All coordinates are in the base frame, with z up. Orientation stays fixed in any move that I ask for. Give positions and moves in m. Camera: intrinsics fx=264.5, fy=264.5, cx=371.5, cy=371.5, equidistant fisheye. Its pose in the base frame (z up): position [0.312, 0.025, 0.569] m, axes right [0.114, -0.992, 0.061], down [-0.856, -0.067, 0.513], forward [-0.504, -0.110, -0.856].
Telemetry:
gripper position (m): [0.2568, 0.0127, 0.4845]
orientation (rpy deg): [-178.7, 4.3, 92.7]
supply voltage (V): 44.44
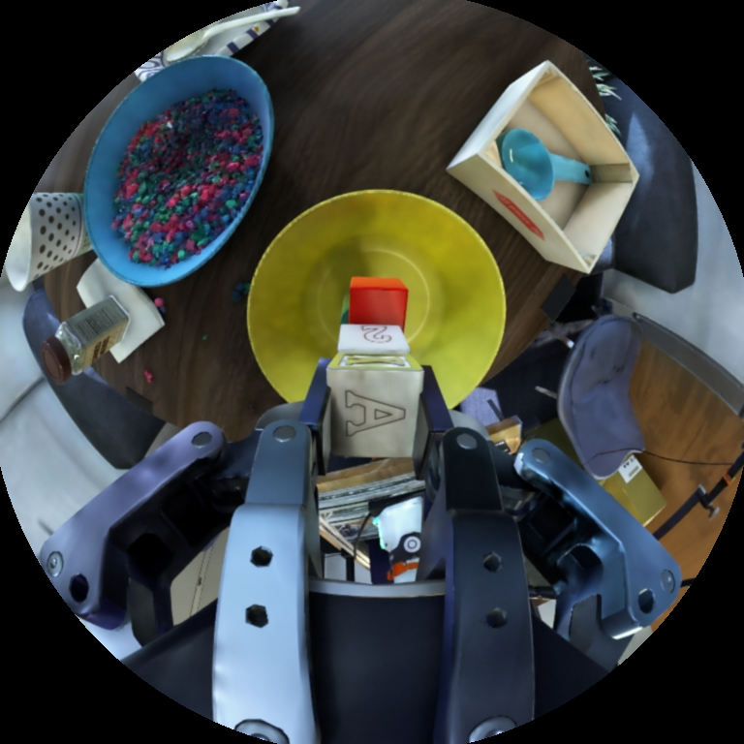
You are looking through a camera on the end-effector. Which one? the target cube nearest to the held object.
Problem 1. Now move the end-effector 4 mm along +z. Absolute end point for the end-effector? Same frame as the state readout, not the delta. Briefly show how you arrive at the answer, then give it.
Now at [0.2568, 0.0127, 0.4845]
Move by [0.0000, 0.0000, 0.0040]
x: 0.2568 + 0.0000 = 0.2568
y: 0.0127 + 0.0000 = 0.0127
z: 0.4845 + 0.0040 = 0.4885
Answer: [0.2568, 0.0127, 0.4885]

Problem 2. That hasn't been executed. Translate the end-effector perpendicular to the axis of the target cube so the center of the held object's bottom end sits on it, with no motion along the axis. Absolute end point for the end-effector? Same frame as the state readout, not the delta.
[0.2572, 0.0127, 0.4845]
